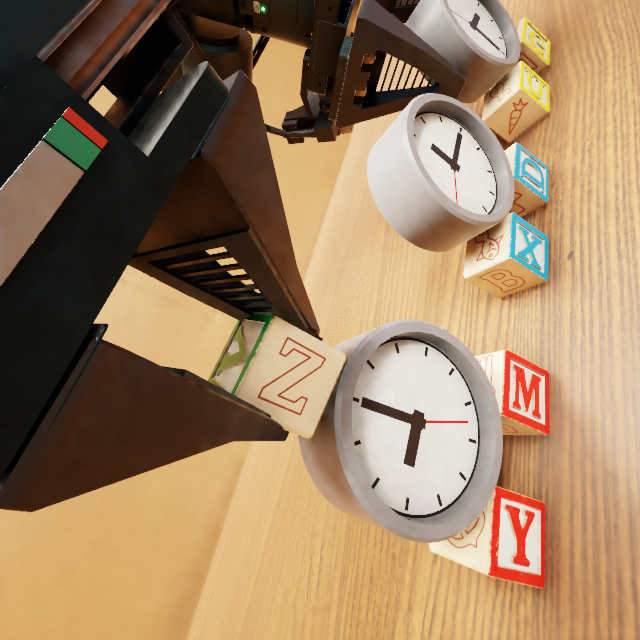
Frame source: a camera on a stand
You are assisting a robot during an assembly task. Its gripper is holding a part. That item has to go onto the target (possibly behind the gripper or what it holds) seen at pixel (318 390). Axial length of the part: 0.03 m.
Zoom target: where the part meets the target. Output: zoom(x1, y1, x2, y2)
zoom(200, 300, 400, 500)
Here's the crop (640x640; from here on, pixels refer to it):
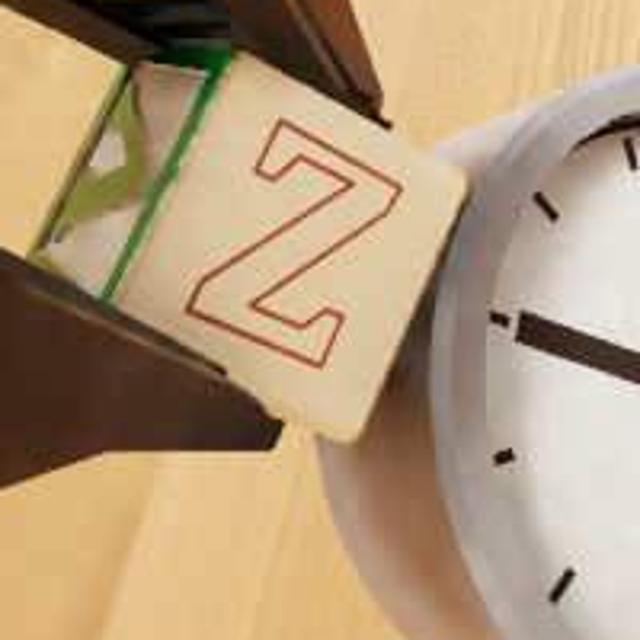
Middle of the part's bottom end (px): [349, 279]
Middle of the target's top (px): [377, 288]
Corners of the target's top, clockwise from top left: [340, 234], [466, 193], [426, 357], [302, 369]
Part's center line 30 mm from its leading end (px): [113, 171]
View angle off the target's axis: 67°
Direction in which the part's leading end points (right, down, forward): [0.76, 0.45, 0.47]
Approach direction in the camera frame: [0.86, 0.39, 0.32]
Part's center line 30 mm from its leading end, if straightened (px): [95, 182]
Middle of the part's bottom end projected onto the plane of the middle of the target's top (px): [378, 290]
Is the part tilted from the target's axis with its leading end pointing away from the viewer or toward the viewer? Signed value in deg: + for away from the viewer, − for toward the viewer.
10
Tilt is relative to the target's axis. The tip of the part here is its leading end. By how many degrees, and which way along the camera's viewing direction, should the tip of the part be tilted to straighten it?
10° toward the camera
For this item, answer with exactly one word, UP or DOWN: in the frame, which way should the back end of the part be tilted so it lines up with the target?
DOWN
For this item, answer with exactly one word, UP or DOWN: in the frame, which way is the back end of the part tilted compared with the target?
UP
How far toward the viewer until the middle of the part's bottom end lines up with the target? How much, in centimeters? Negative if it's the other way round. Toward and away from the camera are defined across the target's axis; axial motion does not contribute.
-0.05
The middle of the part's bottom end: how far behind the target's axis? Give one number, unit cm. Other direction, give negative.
-0.05
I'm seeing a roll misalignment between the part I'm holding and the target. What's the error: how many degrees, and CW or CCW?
15° CW
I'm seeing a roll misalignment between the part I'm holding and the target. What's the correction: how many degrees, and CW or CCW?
15° CCW
